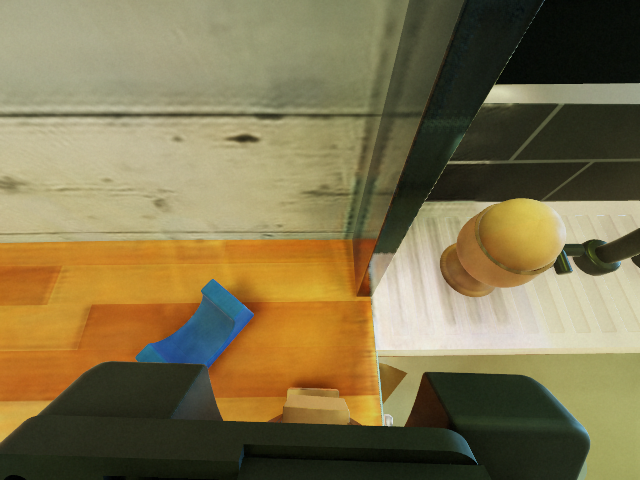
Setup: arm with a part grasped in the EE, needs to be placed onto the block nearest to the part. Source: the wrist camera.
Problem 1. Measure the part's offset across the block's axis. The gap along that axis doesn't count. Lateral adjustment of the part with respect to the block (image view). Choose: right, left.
Left
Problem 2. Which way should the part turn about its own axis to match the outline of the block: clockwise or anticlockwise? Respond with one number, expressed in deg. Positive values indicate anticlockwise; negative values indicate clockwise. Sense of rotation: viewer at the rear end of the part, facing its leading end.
+2
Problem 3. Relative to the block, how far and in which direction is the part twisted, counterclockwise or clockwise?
It's twisted 2° clockwise.
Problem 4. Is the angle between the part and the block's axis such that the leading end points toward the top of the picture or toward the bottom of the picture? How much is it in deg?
Hard to tell from this view: probably between 23 degrees up and 6 degrees down. A closer look or another angle would help.
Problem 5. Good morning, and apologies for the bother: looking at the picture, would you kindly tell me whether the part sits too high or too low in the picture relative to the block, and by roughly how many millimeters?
Too low, by 2 mm
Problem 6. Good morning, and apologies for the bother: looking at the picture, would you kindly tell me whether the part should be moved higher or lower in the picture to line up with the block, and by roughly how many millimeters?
Higher, by 2 mm
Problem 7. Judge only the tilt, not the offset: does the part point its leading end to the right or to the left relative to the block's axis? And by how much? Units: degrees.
Can't tell exactly from this view: somewhere between 9 degrees left and 20 degrees right. A closer look or another angle would help.
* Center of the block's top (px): [312, 419]
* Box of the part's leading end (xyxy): [283, 393, 344, 463]
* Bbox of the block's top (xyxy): [282, 388, 339, 452]
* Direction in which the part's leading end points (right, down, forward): [-0.01, 0.33, 0.94]
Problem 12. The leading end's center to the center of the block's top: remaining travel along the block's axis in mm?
Hard to tell from nearly end-on: about 0 to 17 mm. A look from the side would help.
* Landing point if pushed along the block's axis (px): [315, 423]
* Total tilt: 5 degrees
